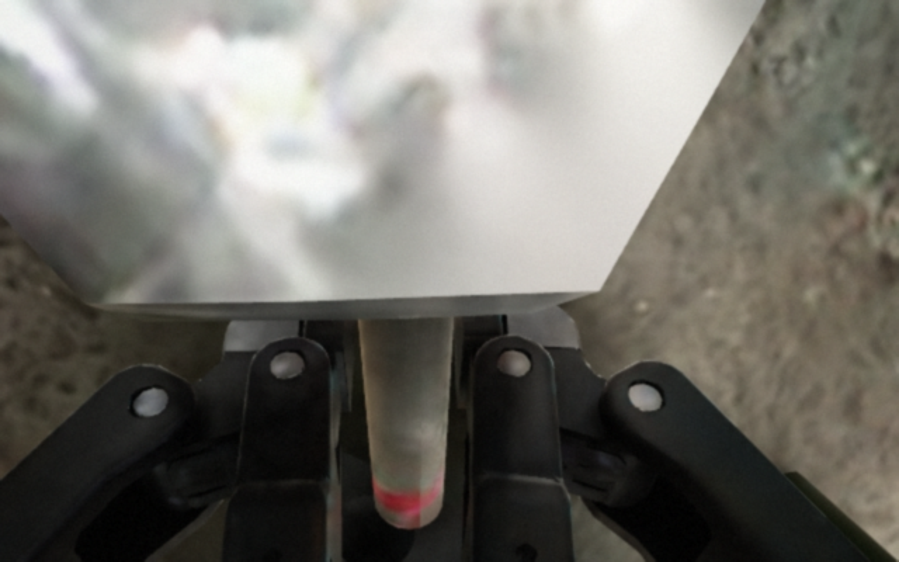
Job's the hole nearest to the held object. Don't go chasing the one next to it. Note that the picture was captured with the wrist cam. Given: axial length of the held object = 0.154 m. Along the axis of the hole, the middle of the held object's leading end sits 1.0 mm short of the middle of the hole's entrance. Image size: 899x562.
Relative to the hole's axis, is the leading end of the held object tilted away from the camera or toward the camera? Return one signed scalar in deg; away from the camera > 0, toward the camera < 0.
1.6
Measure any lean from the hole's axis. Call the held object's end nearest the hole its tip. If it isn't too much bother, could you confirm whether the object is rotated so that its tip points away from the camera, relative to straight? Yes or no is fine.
Yes
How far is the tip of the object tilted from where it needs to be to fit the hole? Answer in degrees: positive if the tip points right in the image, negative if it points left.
+6.2°
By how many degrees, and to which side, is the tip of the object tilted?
6.2° to the right
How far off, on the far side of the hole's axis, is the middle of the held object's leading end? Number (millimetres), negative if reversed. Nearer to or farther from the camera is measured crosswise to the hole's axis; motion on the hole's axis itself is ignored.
10.7
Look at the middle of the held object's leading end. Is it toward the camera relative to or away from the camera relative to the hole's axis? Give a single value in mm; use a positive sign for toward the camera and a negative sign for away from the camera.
-10.7
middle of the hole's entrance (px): (373, 531)
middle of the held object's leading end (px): (408, 498)
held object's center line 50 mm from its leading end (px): (404, 384)
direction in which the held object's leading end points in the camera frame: [-0.02, 0.74, 0.68]
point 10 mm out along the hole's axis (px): (375, 511)
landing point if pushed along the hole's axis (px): (408, 500)
